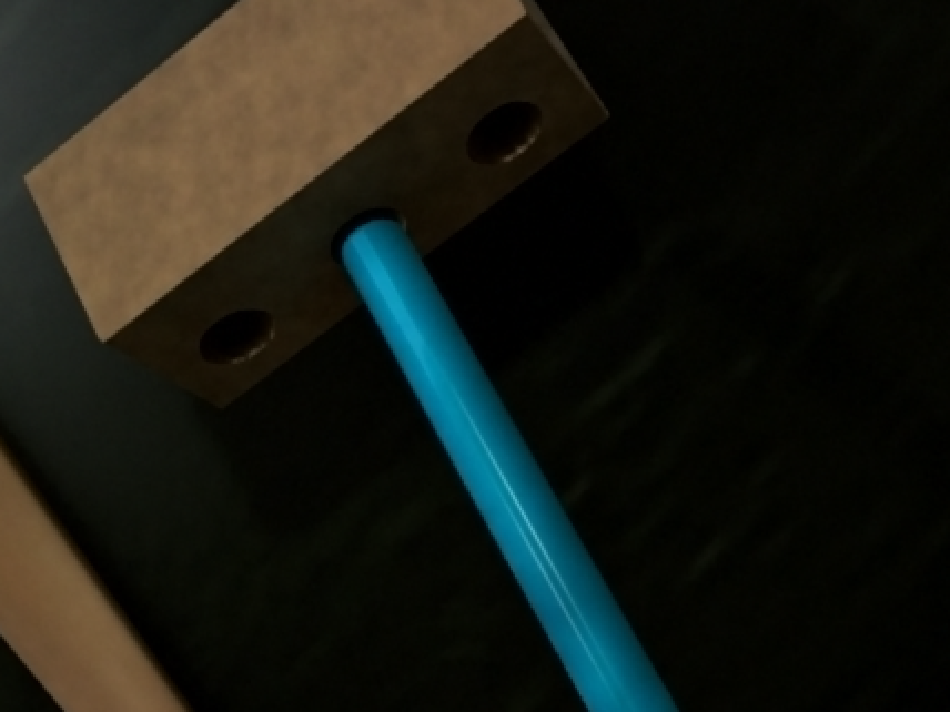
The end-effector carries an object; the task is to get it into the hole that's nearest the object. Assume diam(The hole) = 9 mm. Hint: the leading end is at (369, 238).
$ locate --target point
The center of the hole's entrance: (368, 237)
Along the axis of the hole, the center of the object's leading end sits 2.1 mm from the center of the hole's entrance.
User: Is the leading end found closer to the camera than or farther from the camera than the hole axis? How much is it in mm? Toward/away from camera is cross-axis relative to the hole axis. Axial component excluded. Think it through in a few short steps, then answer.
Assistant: Leading end at (369, 238), hole at (368, 237)
Gap along the axis ≈ 2.1 mm
Pushed straight in, it lands at (361, 224)
Its miss has a component of 14.9 px closer to the camera
Scale that way ≈ 5.59 px/mm
Offset = 14.9 / 5.59 = 2.7 mm
Answer: closer, 2.7 mm
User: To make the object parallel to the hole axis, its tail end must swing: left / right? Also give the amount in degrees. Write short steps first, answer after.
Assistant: Leading end at (369, 238)
50 mm back along its center line: (581, 618)
If it were straight, that would be at (582, 616)
The difference has a component of 1.5 px left
At about 10.46 px/mm, that's 1.5 / 10.46 = 0.1 mm
Its tail end leans asin(0.1 / 50) = 0° that way
Answer: 0°
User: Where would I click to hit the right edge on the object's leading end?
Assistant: (399, 222)
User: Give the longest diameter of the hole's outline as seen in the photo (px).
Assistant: 83 px
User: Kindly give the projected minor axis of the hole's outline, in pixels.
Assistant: 50 px
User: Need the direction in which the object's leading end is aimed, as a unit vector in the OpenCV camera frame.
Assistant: [-0.45, -0.80, 0.40]
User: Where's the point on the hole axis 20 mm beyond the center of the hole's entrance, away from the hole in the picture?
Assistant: (446, 376)
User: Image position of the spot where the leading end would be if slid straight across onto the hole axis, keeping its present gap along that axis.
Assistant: (376, 252)
